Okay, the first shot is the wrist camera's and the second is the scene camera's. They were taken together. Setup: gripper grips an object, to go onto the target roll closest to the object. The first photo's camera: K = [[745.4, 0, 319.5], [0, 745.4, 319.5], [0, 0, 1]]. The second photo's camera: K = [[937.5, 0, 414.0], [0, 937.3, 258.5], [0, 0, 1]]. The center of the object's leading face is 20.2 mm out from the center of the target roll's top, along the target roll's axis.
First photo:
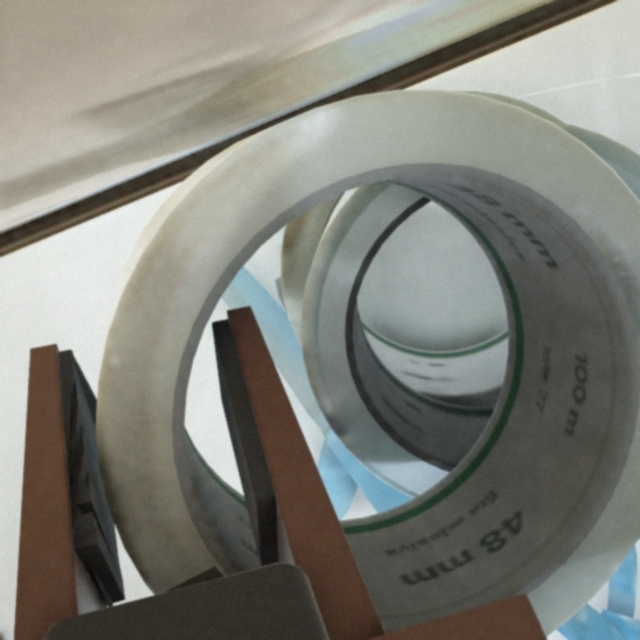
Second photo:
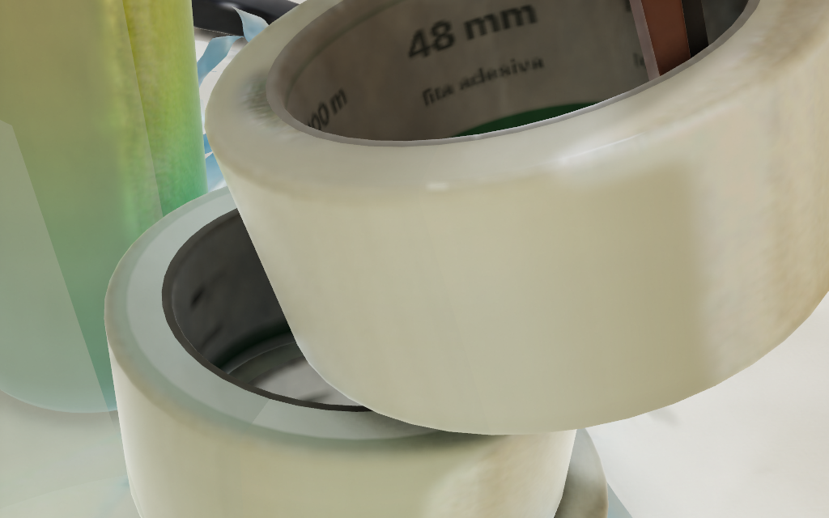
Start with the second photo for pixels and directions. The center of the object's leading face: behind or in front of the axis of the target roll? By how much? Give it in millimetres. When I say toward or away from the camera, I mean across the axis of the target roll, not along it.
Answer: 6 mm in front
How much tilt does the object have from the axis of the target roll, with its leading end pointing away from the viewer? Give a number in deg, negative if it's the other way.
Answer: 3.0
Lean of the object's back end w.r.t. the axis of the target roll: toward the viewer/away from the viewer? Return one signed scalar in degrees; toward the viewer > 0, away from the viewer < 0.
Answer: 3.0
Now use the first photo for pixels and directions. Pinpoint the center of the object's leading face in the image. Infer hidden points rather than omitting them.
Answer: [349, 356]
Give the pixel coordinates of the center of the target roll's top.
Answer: [506, 334]
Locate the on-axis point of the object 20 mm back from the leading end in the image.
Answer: [376, 377]
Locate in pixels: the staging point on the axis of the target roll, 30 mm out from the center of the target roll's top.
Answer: [530, 375]
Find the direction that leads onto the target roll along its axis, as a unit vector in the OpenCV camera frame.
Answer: [0.07, -0.28, 0.96]
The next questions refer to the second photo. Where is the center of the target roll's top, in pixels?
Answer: [356, 281]
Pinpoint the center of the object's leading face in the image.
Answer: [549, 235]
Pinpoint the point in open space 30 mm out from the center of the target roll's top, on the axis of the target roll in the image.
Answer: [361, 157]
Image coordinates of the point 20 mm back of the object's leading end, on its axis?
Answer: [530, 148]
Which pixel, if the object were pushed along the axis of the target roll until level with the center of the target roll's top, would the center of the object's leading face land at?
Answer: [535, 316]
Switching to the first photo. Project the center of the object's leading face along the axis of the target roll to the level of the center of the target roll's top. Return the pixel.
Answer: [351, 330]
